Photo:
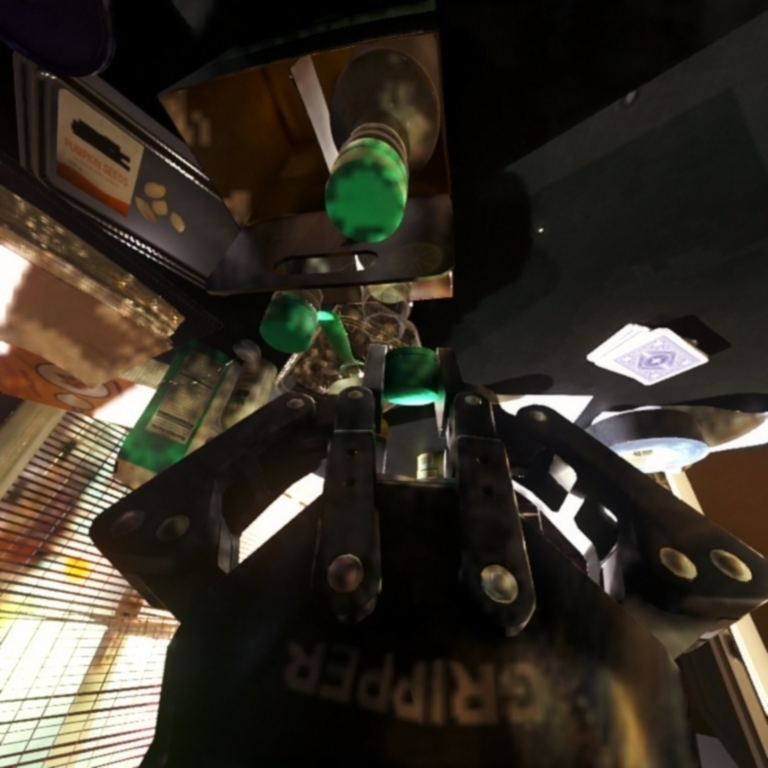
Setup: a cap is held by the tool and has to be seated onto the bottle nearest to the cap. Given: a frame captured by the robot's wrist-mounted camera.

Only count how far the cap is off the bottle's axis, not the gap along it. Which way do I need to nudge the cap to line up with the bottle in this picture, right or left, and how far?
Left, 14.2 mm

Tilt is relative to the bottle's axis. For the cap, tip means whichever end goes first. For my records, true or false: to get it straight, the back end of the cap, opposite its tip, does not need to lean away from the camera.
True

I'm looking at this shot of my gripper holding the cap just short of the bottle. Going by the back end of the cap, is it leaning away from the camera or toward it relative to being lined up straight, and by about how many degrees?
Away from the camera, 11°

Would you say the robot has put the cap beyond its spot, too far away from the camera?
Yes
